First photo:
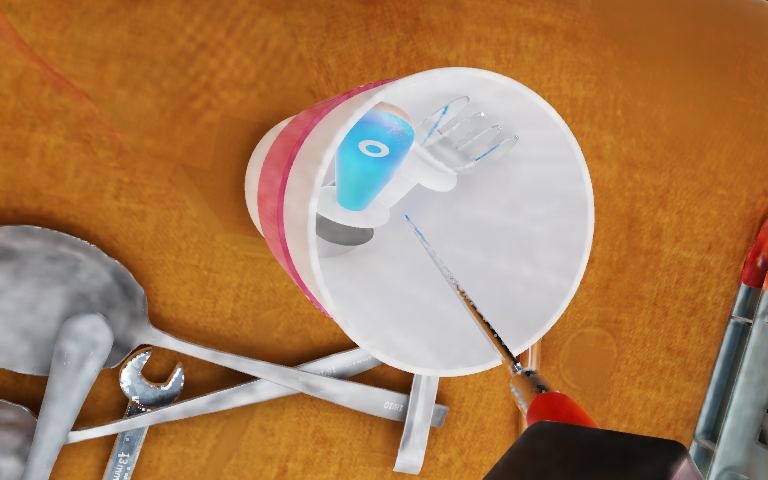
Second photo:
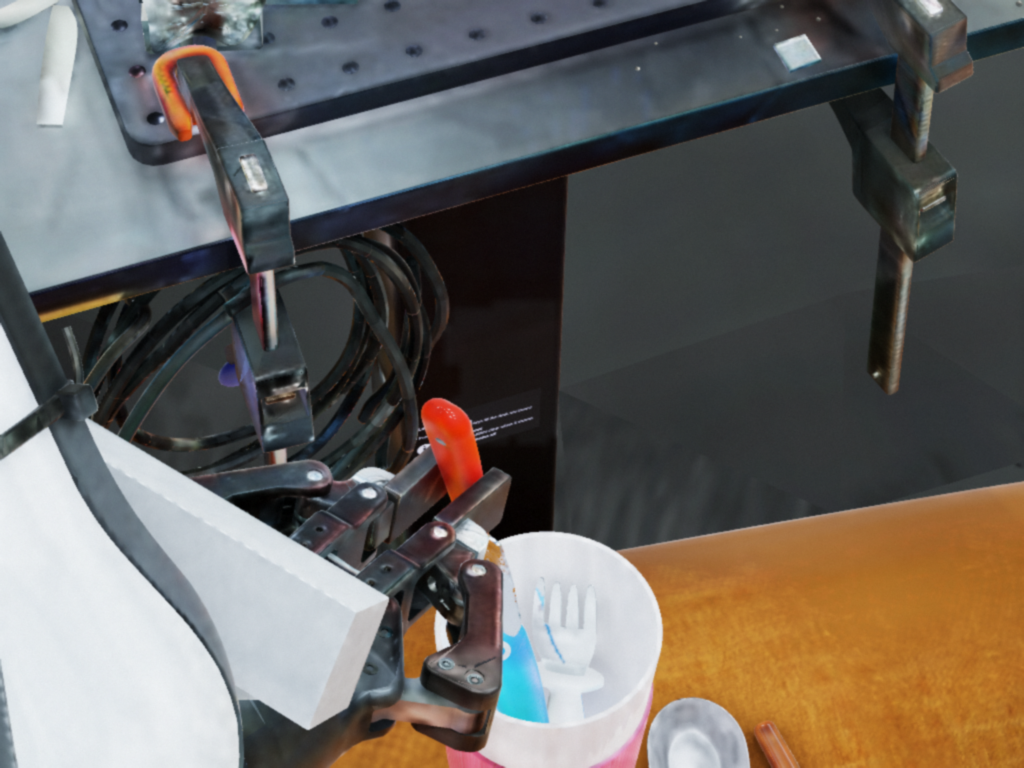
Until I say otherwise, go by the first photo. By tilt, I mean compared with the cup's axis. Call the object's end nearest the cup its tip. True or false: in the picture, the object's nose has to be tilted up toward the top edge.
False
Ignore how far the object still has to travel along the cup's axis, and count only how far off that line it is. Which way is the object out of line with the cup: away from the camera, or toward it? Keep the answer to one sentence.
It is out of line toward the camera.
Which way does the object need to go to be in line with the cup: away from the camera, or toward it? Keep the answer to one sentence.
It needs to go away from the camera.
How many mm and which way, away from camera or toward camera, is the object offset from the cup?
16 mm toward the camera.
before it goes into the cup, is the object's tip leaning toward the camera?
no
